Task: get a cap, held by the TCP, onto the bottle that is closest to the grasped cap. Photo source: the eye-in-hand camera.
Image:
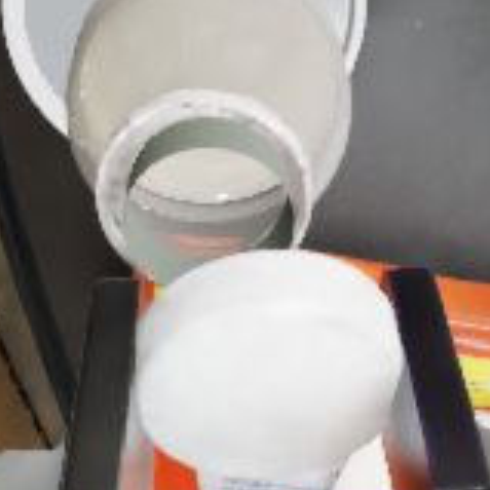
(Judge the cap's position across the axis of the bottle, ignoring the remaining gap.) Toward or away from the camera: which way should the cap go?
Toward the camera
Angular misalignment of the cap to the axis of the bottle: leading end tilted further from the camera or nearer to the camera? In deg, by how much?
Nearer, 8.3°
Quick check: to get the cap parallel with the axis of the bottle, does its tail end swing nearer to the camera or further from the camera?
Nearer
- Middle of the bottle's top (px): [202, 204]
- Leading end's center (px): [267, 350]
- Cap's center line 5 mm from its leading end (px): [271, 379]
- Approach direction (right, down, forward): [-0.02, -0.46, 0.89]
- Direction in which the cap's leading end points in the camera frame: [-0.06, -0.58, 0.81]
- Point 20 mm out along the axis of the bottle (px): [202, 275]
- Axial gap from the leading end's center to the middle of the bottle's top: 28.8 mm
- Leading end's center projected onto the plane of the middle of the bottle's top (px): [255, 236]
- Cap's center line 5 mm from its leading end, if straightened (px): [269, 376]
